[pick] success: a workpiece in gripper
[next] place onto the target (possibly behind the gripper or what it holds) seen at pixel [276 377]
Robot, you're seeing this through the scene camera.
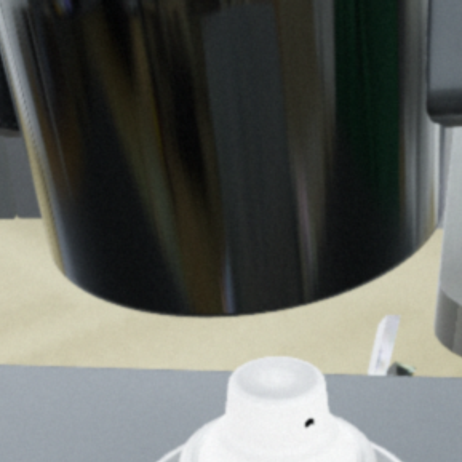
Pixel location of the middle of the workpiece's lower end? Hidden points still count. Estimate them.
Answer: [243, 210]
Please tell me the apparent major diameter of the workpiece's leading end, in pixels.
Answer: 396 px
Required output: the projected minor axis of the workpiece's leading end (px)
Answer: 184 px
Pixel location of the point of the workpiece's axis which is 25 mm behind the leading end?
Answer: [221, 14]
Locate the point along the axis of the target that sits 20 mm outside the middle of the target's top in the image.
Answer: [275, 256]
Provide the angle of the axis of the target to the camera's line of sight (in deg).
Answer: 59°
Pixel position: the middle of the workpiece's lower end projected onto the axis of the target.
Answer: [275, 198]
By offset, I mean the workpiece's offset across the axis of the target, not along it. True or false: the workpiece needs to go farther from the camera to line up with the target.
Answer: True
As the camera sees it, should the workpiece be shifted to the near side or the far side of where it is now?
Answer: the far side
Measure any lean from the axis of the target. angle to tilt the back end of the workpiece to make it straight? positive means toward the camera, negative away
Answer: -5°
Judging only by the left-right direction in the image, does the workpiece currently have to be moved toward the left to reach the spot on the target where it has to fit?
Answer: No
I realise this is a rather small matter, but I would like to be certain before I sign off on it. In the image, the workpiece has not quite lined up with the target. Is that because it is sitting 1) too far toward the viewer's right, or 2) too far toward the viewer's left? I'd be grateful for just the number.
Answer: 2
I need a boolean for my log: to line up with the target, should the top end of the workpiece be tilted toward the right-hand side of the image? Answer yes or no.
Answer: yes
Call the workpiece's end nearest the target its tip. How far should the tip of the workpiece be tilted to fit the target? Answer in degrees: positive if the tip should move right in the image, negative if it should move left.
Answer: -5°
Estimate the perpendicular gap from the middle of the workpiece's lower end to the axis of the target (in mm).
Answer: 6.0 mm
